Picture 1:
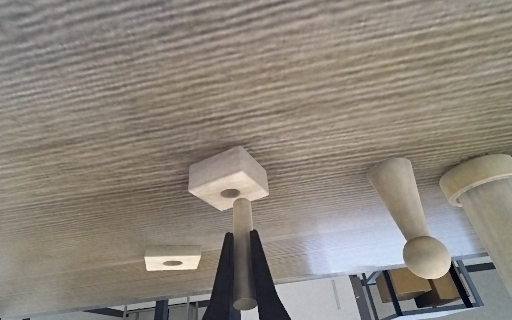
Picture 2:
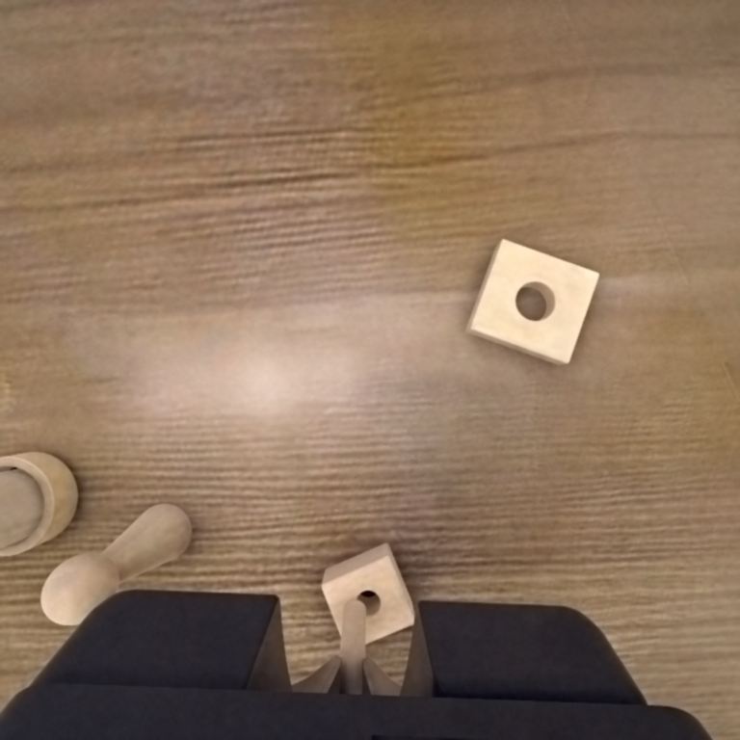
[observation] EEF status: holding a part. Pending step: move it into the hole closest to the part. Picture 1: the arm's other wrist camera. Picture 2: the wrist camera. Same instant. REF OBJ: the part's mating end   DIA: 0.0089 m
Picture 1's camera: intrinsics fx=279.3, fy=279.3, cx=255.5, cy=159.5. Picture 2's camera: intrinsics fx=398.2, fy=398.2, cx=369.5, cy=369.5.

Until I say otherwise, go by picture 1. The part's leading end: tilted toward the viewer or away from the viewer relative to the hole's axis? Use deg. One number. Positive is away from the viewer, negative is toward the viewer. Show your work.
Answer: If it were straight, the part would be seen about 64° from end-on
It's seen about 46° from end-on
Its back end leans 64 - 46 = 18° toward the viewer, so its leading end points away from the viewer
Answer: 18
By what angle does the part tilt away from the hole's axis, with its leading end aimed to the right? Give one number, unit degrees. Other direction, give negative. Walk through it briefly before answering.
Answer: Leading end at [241, 203]
30 mm back along its center line: [244, 257]
If it were straight, that would be at [246, 267]
The difference has a component of 1.8 px to the left
At about 2.41 px/mm, that's 1.8 / 2.41 = 0.7 mm
Its back end leans asin(0.7 / 30) = 1° that way, so its leading end points to the right
Answer: 1
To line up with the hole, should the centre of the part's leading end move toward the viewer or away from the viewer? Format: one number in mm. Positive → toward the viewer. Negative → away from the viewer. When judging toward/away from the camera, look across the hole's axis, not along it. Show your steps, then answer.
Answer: Picture 1: leading end at [241, 203], hole at [230, 194]
Picture 2: leading end at [354, 608], hole at [368, 603]
Let g be the gap along the axis, d the offset away from picture 1's camera, and s the offset to the right in picture 1
s ≈ 5.3 mm
In picture 1 it looks 4.9 mm out along the axis: 0.88 g + 0.47 d - 0.01 s = 4.9
In picture 2 it looks 1.5 mm out along the axis: 0.46 g - 0.88 d - 0.11 s = 1.5
Solving: g = 5.4 mm, d = 0.4 mm
Answer: 0.4
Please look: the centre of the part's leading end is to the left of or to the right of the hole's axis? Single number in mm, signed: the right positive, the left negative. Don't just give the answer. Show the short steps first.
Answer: Leading end at [241, 203], hole at [230, 194]
Gap along the axis ≈ 5.4 mm
Pushed straight in, it lands at [241, 193]
Its miss has a component of 10.7 px to the right
Scale that way ≈ 2.01 px/mm
Offset = 10.7 / 2.01 = 5.3 mm
Answer: 5.3
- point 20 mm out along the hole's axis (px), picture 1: [232, 233]
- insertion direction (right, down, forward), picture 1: [-0.09, -0.82, 0.57]
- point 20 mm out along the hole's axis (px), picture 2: [368, 633]
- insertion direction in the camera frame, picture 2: [0.00, 0.06, 1.00]
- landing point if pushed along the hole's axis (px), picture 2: [355, 601]
